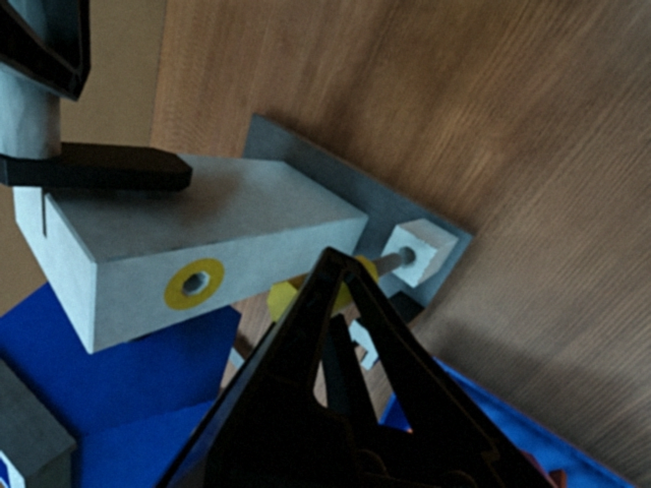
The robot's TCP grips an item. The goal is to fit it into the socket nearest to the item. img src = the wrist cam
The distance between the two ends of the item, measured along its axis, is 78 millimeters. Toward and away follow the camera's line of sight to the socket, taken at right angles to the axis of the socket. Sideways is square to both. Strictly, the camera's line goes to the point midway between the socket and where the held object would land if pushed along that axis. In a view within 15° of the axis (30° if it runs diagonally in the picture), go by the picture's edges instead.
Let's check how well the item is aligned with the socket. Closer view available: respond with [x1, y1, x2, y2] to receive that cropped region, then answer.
[330, 190, 440, 300]
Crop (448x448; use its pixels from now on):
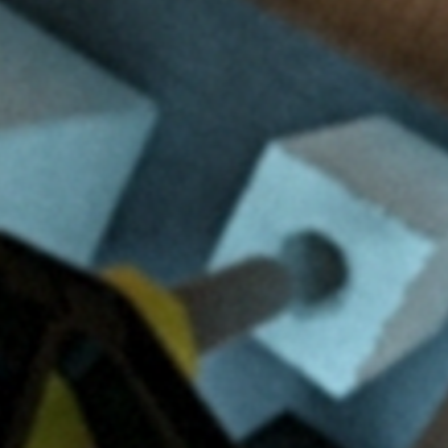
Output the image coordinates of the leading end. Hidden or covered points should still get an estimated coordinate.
x=279, y=279
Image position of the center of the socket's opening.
x=305, y=270
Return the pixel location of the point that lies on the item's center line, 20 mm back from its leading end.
x=201, y=314
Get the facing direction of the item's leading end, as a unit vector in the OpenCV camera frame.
[0.61, -0.15, 0.78]
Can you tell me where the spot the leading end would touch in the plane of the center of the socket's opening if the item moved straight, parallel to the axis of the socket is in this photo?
x=316, y=263
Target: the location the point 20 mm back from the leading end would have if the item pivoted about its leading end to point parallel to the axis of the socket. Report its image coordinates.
x=202, y=314
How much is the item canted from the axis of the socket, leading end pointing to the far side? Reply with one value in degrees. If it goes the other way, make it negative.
0
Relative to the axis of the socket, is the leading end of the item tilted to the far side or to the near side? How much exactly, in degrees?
0°
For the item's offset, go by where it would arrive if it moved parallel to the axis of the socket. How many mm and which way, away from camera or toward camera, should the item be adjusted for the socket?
1.7 mm away from the camera.
